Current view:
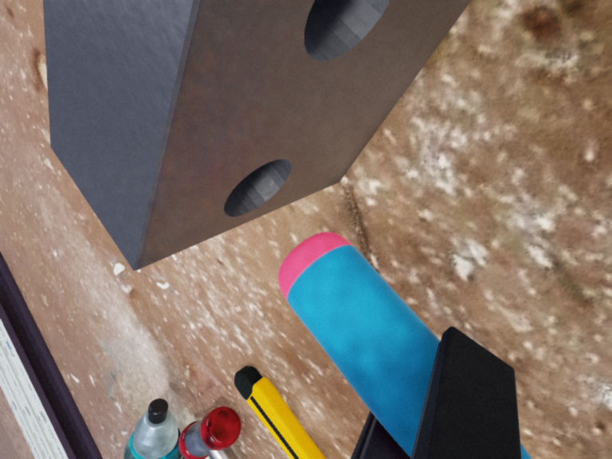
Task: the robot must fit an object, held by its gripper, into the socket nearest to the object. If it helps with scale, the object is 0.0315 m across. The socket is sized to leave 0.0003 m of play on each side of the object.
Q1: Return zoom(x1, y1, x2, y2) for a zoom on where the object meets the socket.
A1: zoom(140, 109, 490, 459)
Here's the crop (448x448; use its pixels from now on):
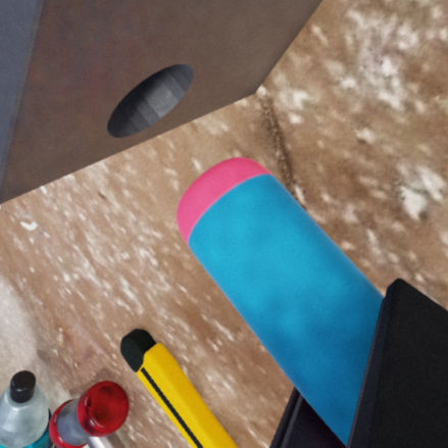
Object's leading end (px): (212, 188)
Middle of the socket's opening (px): (151, 102)
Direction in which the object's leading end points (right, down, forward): [-0.58, -0.67, 0.46]
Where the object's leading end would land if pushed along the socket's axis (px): (146, 107)
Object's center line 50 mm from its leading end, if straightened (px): (326, 329)

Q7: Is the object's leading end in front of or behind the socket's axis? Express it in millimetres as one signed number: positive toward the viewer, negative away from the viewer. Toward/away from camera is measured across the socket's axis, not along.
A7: -0.8

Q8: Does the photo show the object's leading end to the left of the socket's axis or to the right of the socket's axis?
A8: Left

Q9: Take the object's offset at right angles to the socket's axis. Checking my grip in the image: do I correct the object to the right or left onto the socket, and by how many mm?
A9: Right, 2.2 mm

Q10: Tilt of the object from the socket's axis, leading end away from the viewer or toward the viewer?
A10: Away
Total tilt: 14°
